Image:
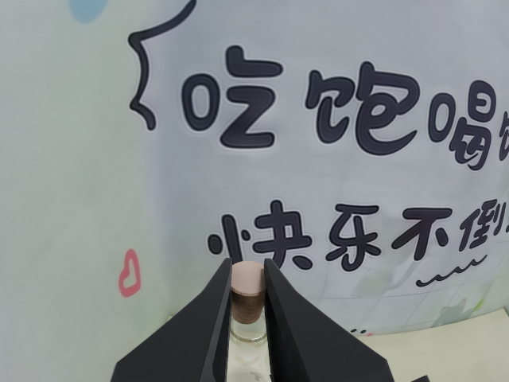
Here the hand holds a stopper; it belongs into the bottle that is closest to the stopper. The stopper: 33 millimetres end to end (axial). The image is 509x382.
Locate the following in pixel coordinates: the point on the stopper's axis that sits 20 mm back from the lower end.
(247, 292)
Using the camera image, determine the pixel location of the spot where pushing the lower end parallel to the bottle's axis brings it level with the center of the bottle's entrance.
(245, 324)
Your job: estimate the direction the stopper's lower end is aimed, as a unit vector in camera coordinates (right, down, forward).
[-0.07, 0.89, 0.45]
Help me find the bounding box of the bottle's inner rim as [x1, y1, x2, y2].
[232, 308, 267, 337]
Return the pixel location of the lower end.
(245, 312)
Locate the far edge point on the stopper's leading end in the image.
(246, 301)
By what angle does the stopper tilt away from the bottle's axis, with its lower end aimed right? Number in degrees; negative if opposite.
-1
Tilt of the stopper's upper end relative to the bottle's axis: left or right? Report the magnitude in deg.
1 degree right
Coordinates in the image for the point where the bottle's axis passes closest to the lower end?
(250, 311)
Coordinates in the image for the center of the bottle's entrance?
(250, 322)
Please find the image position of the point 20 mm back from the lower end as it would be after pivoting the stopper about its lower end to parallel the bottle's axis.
(247, 292)
